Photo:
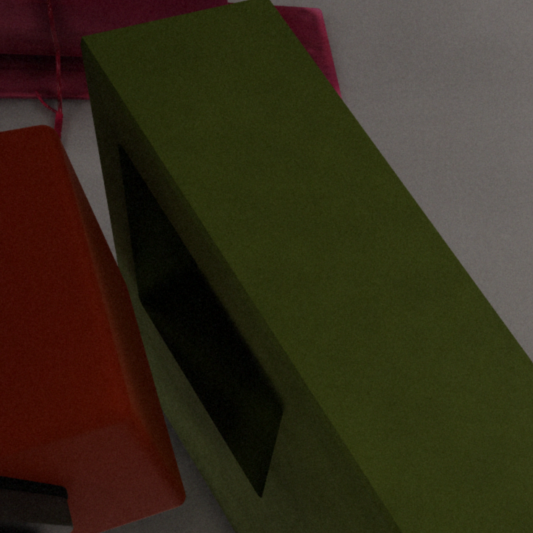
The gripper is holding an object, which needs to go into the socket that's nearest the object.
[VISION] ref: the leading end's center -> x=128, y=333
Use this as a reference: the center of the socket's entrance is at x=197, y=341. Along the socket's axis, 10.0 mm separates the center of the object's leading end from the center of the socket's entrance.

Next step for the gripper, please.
Tilt the object's rear end 8° toward the bottom of the picture and 13° nearer to the camera, pivoting on its leading end. Move the object 6 mm toward the bottom of the picture and 2 mm further from the camera. Then guide it straight in.

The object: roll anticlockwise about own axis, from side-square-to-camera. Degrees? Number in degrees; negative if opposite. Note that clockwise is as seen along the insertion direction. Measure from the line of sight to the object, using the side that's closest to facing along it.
+28

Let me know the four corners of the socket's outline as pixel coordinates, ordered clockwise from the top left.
x=116, y=137, x=285, y=403, x=261, y=500, x=139, y=300

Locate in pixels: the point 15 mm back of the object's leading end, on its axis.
x=32, y=358

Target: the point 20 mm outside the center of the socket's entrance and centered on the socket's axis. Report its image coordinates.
x=84, y=390

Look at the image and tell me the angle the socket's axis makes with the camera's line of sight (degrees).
78°

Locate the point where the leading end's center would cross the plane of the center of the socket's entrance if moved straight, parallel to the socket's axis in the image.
x=184, y=309

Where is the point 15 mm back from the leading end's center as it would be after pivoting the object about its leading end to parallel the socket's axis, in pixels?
x=36, y=371
